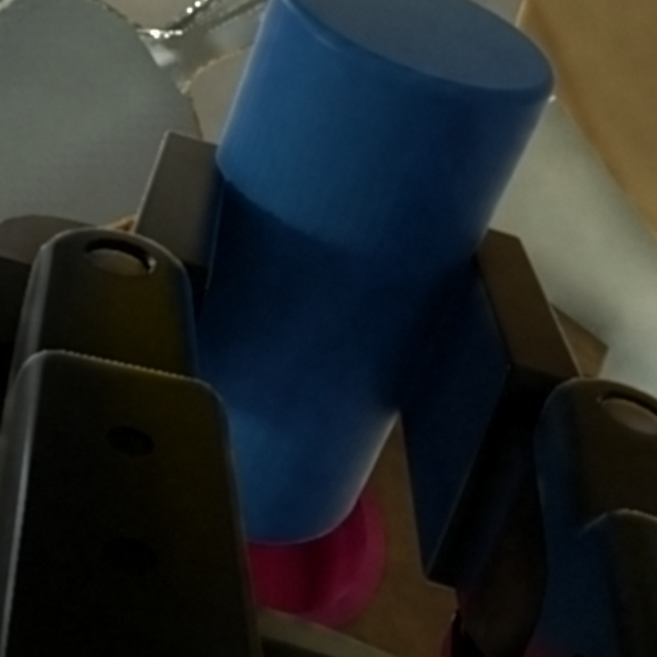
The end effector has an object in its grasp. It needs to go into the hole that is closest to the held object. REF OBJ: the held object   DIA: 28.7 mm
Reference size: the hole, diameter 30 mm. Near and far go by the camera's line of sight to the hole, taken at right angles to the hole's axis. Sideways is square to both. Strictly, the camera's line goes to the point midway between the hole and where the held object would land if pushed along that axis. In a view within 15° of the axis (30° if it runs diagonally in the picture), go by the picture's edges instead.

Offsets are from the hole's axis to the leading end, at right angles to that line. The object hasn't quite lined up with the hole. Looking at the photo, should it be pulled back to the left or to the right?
It should be pulled back to the right.
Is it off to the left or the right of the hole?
left
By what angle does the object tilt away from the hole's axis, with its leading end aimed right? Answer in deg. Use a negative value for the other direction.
13
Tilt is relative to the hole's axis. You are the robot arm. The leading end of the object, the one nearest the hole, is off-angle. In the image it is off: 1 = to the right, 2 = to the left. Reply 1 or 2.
1
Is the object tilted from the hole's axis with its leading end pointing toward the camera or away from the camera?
Toward
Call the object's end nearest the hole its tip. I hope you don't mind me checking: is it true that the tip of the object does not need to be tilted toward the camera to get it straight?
Yes
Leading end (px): (240, 454)
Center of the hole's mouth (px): (259, 495)
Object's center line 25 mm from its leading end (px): (309, 286)
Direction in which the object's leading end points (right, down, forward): [-0.29, 0.84, 0.46]
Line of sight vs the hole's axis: 44°
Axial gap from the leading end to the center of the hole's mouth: 5.9 mm
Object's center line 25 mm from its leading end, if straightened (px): (345, 325)
